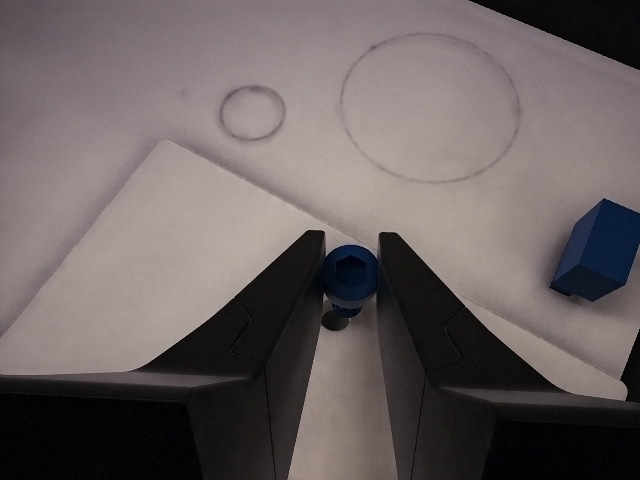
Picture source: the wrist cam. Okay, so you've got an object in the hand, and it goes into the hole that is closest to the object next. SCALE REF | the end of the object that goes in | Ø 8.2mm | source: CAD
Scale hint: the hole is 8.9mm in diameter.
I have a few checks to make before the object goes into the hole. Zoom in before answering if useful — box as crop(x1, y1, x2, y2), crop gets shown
crop(280, 240, 390, 350)
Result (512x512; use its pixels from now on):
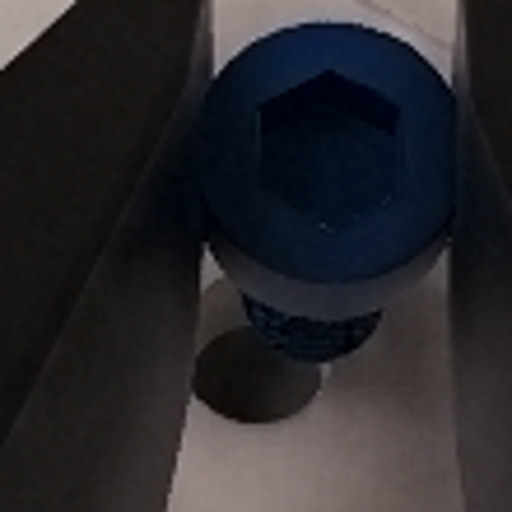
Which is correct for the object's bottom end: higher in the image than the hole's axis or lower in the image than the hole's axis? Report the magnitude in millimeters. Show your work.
Lower end at [312, 292], hole at [255, 345]
Gap along the axis ≈ 5.2 mm
Pushed straight in, it lands at [310, 313]
Its miss has a component of 31.3 px up in the image
Scale that way ≈ 16.7 px/mm
Offset = 31.3 / 16.7 = 1.9 mm
Final answer: higher, 1.9 mm
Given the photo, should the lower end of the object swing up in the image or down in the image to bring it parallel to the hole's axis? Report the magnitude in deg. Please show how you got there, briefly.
Lower end at [312, 292]
20 mm back along its center line: [324, 194]
If it were straight, that would be at [323, 192]
The difference has a component of 2.0 px down in the image
At about 19.56 px/mm, that's 2.0 / 19.56 = 0.1 mm
Its top leans asin(0.1 / 20) = 0° that way
Final answer: 0 degrees
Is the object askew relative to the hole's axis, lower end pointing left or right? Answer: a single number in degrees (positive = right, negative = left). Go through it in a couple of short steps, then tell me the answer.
Lower end at [312, 292]
20 mm back along its center line: [324, 194]
If it were straight, that would be at [323, 192]
The difference has a component of 1.0 px right
At about 20.35 px/mm, that's 1.0 / 20.35 = 0.0 mm
Its top leans asin(0.0 / 20) = 0° that way
Final answer: 0
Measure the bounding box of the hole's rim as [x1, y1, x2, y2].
[179, 271, 332, 421]
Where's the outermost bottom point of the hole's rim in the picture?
[256, 422]
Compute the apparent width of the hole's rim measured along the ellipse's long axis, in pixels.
154 px
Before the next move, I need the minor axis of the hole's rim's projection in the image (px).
150 px
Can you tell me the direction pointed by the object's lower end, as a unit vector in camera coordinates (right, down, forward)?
[0.02, 0.35, 0.93]
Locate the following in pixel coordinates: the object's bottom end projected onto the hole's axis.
[256, 324]
